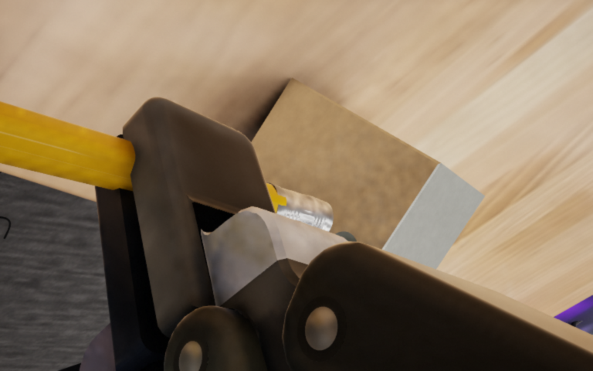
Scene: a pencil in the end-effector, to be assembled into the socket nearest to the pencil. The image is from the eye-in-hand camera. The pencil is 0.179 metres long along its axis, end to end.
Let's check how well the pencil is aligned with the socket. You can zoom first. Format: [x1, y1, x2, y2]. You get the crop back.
[220, 51, 540, 371]
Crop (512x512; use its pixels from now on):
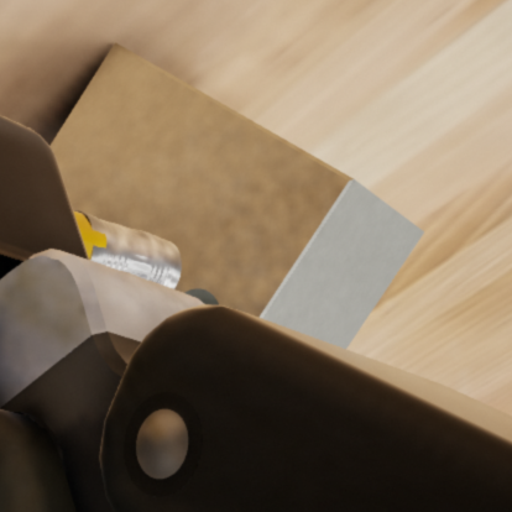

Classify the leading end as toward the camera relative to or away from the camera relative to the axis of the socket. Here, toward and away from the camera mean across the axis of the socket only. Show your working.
Leading end at [158, 270], socket at [192, 320]
Gap along the axis ≈ 34.6 mm
Pushed straight in, it lands at [301, 340]
Its miss has a component of 107.5 px toward the camera
Scale that way ≈ 5.46 px/mm
Offset = 107.5 / 5.46 = 19.7 mm
=> toward

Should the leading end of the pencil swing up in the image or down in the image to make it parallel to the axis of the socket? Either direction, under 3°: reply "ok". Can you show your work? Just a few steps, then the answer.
Leading end at [158, 270]
10 mm back along its center line: [103, 255]
If it were straight, that would be at [106, 244]
The difference has a component of 10.8 px down in the image
At about 8.74 px/mm, that's 10.8 / 8.74 = 1.2 mm
Its tail end leans asin(1.2 / 10) = 7° that way, so its leading end points up in the image
=> down
